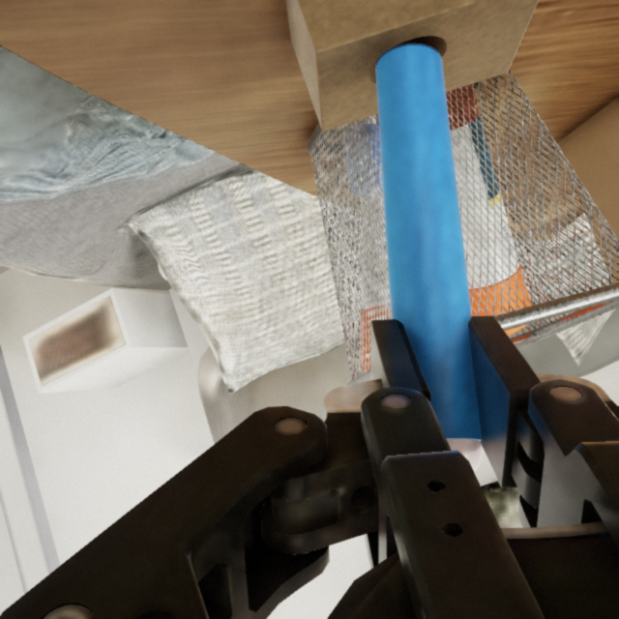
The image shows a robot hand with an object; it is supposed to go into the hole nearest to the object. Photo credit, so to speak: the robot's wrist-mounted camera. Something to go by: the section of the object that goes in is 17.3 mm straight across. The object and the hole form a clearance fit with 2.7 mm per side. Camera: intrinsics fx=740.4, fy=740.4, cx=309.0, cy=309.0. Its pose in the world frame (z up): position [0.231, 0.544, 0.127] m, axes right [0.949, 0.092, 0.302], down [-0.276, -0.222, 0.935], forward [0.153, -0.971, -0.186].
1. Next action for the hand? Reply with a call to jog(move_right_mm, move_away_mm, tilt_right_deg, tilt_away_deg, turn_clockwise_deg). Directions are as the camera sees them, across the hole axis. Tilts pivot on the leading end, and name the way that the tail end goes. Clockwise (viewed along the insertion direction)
jog(0.1, 13.2, 13, 12, 0)
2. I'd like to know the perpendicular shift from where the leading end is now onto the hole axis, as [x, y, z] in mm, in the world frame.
[5.2, -12.2, 0.0]
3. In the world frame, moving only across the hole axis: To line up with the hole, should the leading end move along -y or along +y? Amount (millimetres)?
-y, 12.2 mm
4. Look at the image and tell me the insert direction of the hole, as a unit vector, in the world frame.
[0.00, 0.00, -1.00]
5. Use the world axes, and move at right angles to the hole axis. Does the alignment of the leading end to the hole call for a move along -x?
no
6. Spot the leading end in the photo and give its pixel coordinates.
[408, 65]
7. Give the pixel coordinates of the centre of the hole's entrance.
[407, 61]
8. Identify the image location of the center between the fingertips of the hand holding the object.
[429, 356]
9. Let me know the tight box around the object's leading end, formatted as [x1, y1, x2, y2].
[375, 43, 442, 85]
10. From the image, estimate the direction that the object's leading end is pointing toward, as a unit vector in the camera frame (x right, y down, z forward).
[-0.03, -0.95, 0.32]
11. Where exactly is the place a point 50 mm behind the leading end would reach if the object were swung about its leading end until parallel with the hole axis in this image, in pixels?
[475, 243]
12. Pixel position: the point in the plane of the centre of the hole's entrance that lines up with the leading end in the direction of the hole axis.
[399, 40]
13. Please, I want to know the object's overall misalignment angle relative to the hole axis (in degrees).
17°
